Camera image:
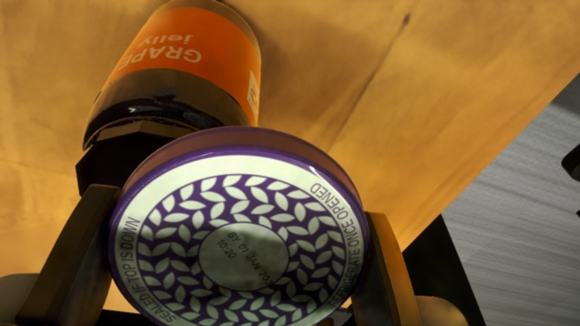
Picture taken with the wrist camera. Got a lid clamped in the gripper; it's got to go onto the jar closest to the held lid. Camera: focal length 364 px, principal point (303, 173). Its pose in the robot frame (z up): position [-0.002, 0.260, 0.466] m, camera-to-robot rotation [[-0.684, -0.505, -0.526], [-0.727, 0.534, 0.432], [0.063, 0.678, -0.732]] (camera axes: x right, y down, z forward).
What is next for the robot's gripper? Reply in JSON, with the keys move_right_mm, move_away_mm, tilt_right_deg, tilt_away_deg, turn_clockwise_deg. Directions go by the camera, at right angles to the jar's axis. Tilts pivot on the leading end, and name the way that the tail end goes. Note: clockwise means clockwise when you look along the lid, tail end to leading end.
{"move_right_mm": -29.2, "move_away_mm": 33.1, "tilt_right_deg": 2, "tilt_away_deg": 13, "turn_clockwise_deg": 0}
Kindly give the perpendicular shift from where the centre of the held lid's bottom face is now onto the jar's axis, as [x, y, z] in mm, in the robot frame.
[10.3, 42.9, 0.0]
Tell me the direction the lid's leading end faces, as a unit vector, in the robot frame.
[-0.13, 0.18, -0.97]
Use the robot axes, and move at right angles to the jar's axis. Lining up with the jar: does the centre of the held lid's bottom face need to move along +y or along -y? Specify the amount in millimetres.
+y, 42.9 mm
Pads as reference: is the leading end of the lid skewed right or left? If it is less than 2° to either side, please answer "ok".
ok
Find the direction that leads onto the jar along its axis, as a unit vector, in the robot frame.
[0.00, 0.00, -1.00]
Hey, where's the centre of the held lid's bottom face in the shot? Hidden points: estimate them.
(245, 237)
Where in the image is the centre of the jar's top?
(159, 193)
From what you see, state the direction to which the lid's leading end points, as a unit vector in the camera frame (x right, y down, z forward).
[-0.11, -0.50, 0.86]
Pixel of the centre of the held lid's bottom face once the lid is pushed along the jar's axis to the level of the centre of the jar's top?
(251, 146)
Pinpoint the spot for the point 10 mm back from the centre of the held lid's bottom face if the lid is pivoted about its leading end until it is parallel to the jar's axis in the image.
(243, 269)
